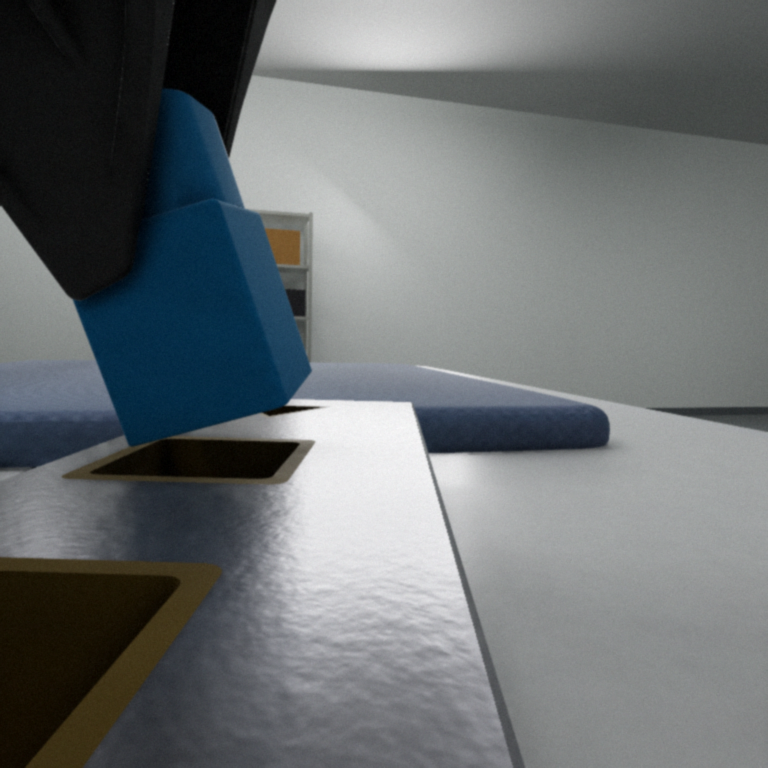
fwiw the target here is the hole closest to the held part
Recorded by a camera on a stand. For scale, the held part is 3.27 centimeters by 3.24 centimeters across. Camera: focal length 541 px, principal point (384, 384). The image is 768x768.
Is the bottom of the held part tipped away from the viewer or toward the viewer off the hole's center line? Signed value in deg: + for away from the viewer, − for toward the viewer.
2

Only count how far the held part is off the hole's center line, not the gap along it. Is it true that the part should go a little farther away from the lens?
No

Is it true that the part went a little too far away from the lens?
Yes

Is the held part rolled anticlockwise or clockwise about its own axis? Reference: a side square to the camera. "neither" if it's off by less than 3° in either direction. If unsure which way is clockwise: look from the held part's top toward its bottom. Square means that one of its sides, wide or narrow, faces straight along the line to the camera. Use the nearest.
Clockwise

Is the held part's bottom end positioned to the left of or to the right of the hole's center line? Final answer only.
Right

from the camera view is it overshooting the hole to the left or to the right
to the right

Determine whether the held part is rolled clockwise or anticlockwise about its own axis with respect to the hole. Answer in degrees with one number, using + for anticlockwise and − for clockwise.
-2

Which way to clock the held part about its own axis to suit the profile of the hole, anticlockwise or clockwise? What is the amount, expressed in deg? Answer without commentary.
2° anticlockwise

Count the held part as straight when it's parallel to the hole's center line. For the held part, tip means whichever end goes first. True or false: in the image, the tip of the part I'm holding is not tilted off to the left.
True

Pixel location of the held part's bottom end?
(230, 405)

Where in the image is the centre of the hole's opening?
(208, 455)

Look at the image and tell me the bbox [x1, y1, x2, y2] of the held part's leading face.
[124, 370, 313, 449]

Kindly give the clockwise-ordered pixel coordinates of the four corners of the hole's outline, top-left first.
(84, 474), (163, 438), (301, 442), (270, 479)

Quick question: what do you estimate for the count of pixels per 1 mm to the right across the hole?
4.9

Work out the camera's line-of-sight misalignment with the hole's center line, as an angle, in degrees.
77

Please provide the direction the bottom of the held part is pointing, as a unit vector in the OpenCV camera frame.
[0.27, 0.94, 0.21]

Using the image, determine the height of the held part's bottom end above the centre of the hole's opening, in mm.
10.6

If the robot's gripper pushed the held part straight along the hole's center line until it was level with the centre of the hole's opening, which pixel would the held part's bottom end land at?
(231, 453)

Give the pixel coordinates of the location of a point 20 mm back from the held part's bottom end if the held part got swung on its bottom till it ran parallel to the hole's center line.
(230, 312)
